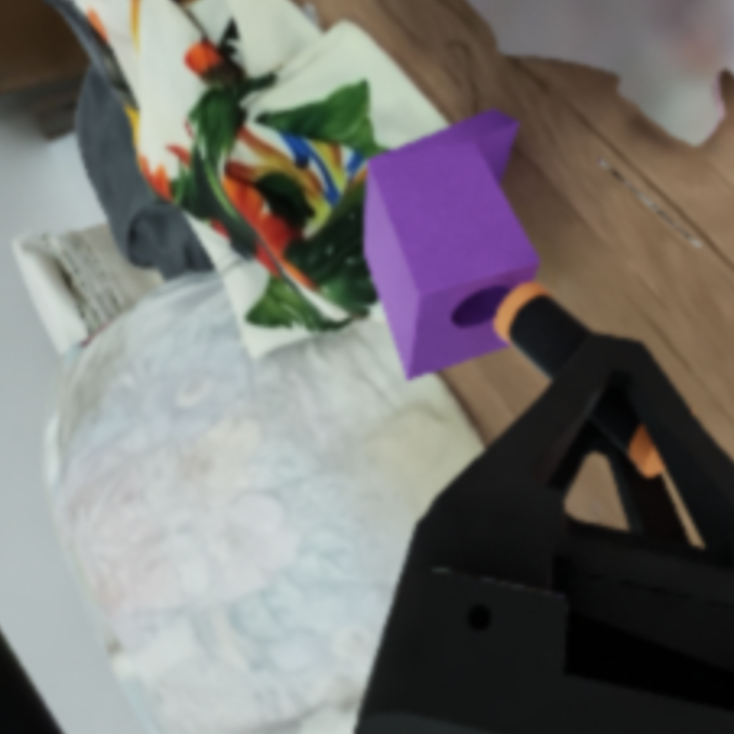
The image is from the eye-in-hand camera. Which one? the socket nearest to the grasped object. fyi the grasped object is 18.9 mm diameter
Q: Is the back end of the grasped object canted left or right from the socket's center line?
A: right
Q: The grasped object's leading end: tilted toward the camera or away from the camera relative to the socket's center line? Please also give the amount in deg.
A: 8 degrees away
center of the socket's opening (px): (482, 306)
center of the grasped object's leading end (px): (518, 308)
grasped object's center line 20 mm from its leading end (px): (565, 349)
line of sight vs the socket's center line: 62 degrees
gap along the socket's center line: 5.6 mm
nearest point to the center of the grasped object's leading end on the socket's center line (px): (489, 322)
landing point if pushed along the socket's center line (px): (510, 293)
